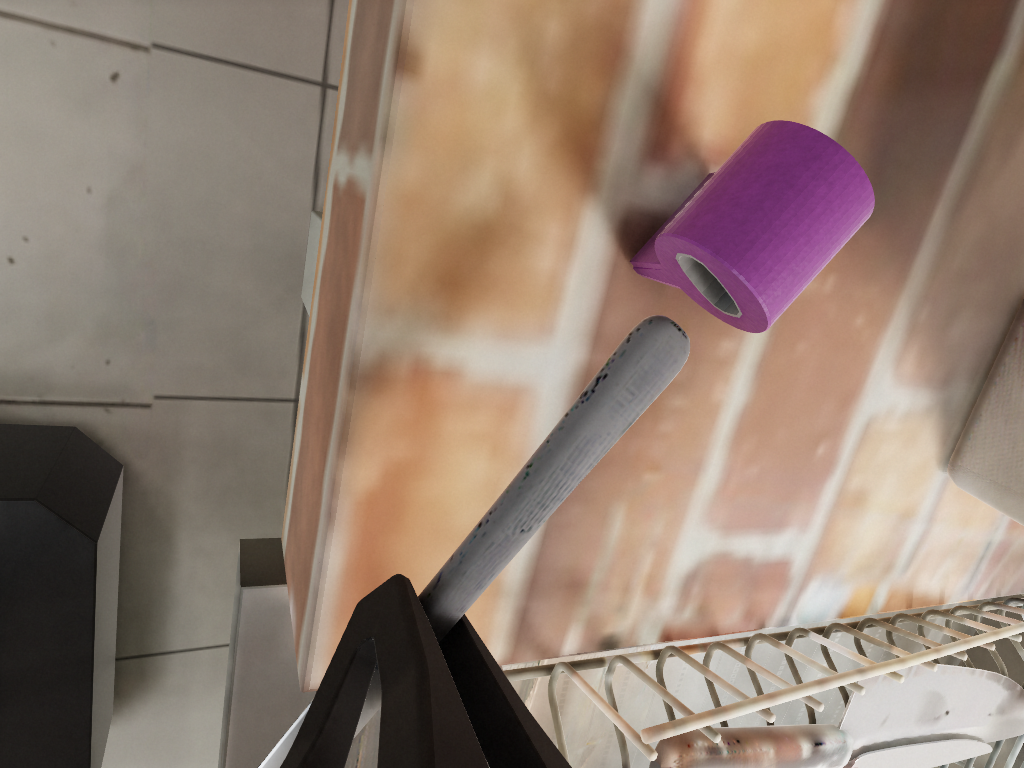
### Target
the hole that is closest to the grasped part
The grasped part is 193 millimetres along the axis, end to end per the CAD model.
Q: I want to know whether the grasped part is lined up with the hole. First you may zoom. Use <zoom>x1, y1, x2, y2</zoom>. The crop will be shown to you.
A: <zoom>480, 180, 850, 550</zoom>
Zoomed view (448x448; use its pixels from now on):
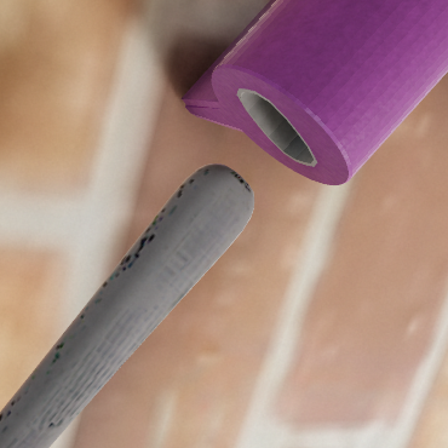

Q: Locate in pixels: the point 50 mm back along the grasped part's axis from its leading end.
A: [63, 383]

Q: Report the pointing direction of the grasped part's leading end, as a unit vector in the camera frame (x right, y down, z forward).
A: [0.64, -0.77, -0.03]

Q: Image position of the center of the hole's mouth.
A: [276, 128]

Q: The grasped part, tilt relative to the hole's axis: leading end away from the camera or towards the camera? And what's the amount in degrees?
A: Towards, 2°

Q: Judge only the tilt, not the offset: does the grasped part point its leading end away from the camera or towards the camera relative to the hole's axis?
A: Towards

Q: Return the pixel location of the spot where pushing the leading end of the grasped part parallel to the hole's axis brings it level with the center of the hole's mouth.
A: [279, 131]

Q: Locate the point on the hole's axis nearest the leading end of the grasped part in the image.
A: [235, 174]

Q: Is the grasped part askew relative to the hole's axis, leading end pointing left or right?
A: Left

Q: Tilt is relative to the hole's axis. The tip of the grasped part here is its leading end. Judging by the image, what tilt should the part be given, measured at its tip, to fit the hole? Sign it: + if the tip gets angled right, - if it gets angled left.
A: 2°

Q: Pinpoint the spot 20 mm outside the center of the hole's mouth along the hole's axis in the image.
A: [204, 208]
